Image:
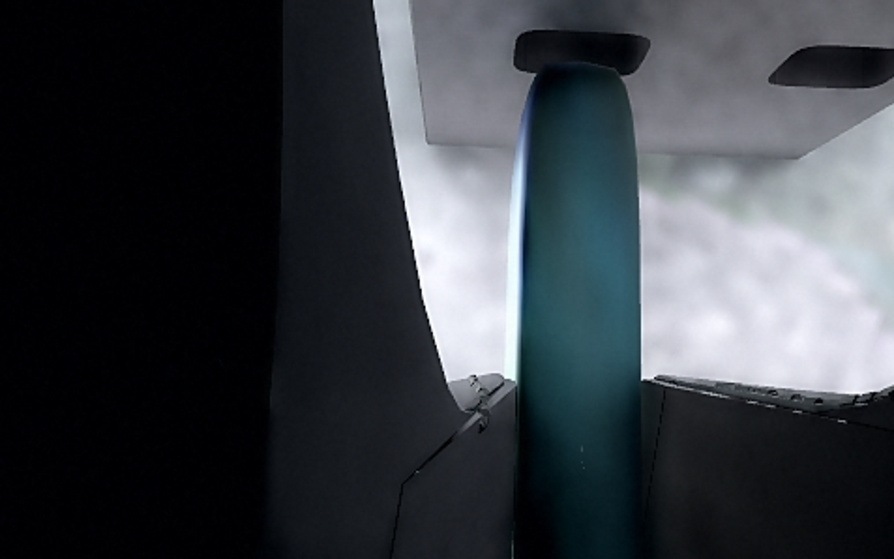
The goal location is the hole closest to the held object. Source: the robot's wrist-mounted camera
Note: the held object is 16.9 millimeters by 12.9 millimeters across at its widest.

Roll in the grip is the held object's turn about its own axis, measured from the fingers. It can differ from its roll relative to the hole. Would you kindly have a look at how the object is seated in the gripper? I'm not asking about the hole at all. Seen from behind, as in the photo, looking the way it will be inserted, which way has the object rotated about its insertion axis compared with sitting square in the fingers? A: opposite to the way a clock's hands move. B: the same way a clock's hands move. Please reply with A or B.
B
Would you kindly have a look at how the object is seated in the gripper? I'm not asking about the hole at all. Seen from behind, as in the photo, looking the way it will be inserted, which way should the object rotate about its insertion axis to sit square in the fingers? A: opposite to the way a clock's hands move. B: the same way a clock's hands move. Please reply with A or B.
A
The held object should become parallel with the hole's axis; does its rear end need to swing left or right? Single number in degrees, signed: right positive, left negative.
0
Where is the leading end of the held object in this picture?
(573, 74)
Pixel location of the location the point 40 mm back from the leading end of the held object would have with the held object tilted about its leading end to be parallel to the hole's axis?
(567, 442)
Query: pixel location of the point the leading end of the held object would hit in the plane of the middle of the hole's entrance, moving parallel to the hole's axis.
(573, 68)
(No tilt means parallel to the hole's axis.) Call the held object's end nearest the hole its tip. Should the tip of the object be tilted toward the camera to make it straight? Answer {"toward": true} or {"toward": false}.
{"toward": true}
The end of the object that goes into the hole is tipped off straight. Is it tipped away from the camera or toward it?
away
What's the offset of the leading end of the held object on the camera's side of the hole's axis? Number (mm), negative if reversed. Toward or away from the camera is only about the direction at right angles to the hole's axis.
-5.9
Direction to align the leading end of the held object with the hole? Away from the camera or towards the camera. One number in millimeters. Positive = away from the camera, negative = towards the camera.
-5.9
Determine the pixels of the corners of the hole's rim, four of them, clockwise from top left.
(518, 27), (658, 35), (632, 78), (509, 72)
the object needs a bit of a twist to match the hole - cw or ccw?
ccw
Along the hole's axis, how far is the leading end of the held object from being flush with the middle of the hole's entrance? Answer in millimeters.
0.6 mm
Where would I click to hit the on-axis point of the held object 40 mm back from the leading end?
(569, 440)
